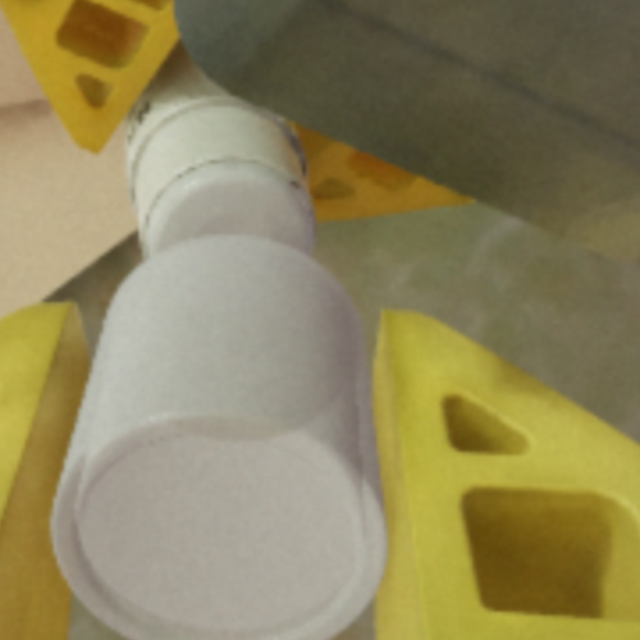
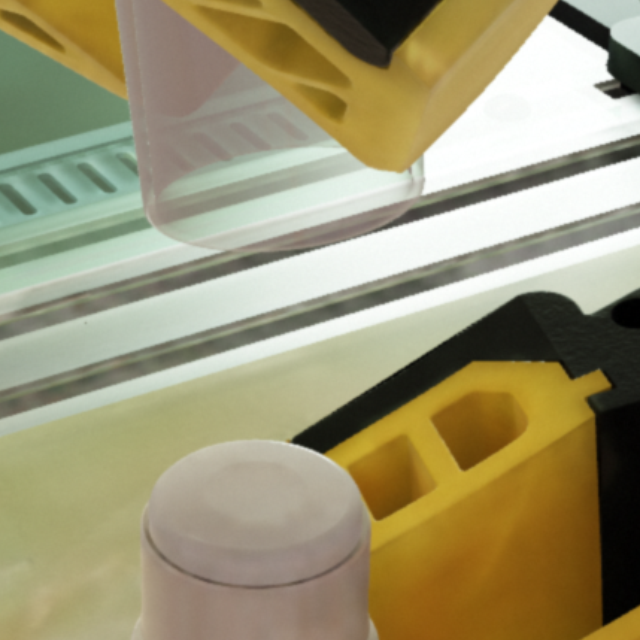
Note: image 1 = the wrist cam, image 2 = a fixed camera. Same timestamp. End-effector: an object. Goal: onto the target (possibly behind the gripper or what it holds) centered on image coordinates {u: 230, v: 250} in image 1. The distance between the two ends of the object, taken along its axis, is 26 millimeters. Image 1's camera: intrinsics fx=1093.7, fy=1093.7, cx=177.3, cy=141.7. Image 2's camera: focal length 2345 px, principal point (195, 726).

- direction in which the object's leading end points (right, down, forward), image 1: [0.09, -0.42, 0.90]
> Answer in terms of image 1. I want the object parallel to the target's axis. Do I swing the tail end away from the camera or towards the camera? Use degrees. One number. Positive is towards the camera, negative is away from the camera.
-1
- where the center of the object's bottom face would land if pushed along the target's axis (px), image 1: (213, 208)
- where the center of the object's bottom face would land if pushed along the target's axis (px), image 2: (284, 456)
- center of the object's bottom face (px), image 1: (233, 345)
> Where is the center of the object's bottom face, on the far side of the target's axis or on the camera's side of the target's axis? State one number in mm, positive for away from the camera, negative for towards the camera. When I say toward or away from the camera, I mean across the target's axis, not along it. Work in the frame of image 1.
-6.2
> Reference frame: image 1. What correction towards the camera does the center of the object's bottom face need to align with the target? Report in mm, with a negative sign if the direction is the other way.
-6.2
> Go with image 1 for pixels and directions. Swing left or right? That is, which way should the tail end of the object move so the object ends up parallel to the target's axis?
right
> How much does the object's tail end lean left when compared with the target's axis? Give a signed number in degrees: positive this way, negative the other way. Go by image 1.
8
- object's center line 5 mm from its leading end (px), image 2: (278, 143)
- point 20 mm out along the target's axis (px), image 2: (252, 305)
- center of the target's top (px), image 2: (254, 489)
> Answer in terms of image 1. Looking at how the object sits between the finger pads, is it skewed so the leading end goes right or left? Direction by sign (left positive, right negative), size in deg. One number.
0
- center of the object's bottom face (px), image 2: (283, 196)
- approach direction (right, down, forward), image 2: [0.03, 0.76, 0.64]
